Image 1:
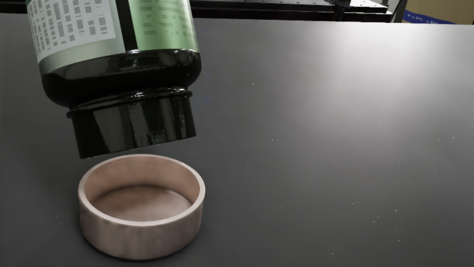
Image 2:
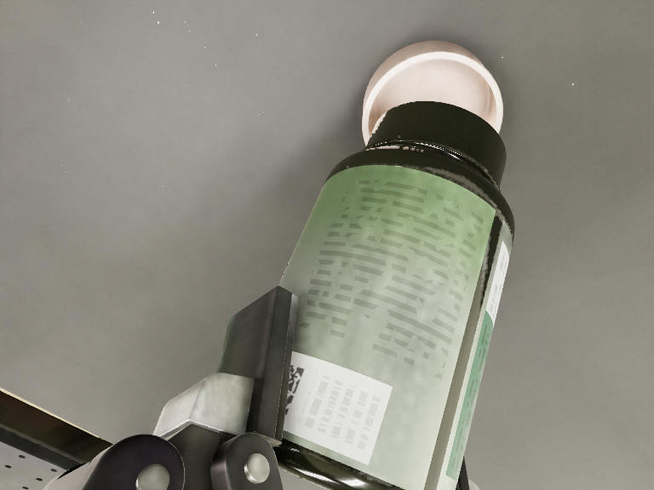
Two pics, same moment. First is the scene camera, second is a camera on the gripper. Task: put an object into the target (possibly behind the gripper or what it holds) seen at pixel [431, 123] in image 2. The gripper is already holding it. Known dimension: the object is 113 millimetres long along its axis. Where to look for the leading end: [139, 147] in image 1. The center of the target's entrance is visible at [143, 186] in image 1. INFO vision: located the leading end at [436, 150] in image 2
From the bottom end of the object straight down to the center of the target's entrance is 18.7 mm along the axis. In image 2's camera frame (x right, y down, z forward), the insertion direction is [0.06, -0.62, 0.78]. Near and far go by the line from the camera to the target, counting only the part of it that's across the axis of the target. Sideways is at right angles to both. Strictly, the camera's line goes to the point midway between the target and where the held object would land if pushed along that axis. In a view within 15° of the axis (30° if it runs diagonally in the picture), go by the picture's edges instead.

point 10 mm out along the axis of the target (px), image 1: [144, 166]
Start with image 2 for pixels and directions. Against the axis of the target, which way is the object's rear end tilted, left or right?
left
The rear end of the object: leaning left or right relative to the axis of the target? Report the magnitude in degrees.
left, 27°
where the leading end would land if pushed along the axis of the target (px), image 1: [139, 184]
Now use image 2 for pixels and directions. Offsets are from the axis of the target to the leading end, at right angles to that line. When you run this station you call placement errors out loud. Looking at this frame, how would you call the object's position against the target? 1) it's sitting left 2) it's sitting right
1
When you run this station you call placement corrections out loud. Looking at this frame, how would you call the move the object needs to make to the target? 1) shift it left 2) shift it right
2
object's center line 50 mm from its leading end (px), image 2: [394, 271]
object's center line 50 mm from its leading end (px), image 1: [115, 28]
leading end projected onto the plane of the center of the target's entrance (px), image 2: [430, 128]
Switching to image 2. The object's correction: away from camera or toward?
Toward the camera.
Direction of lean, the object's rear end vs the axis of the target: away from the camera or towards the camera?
away
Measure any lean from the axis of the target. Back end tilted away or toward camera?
away
